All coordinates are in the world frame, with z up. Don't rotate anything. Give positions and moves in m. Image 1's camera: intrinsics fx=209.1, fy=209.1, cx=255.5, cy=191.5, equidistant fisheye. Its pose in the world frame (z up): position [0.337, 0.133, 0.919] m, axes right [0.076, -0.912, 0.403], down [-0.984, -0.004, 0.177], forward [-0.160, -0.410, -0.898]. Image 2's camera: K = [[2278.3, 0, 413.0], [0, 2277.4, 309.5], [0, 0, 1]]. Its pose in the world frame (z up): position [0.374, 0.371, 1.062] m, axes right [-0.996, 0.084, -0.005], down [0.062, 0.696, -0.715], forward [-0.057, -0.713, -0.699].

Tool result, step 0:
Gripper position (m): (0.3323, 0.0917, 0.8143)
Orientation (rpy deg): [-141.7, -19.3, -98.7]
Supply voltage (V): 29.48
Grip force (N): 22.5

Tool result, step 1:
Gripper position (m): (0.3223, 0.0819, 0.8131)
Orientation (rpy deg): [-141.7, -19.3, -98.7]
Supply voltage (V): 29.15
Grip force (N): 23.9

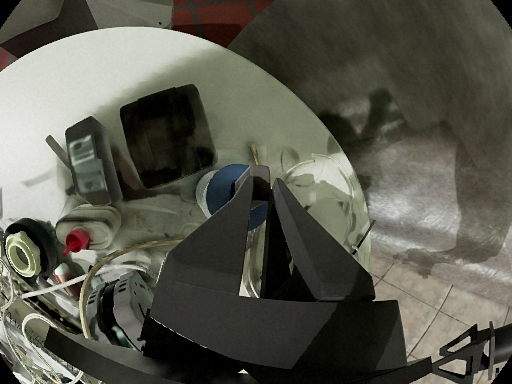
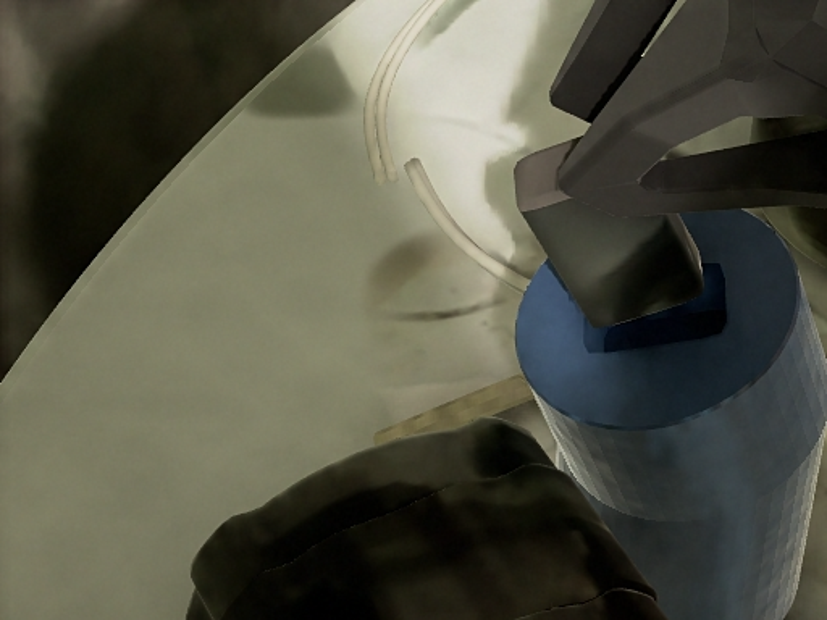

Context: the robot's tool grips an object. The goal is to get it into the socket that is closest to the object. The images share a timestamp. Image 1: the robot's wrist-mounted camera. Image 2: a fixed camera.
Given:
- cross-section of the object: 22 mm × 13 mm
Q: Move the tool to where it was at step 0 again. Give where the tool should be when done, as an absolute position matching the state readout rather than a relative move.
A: (0.3323, 0.0917, 0.8143)
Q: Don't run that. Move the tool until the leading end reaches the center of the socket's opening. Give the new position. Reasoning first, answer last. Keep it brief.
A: Now at (0.3223, 0.0819, 0.8131)
Move by (-0.0018, -0.0002, -0.0045)
x: 0.3223 - 0.0018 = 0.3205
y: 0.0819 - 0.0002 = 0.0817
z: 0.8131 - 0.0045 = 0.8086
=> (0.3205, 0.0817, 0.8086)
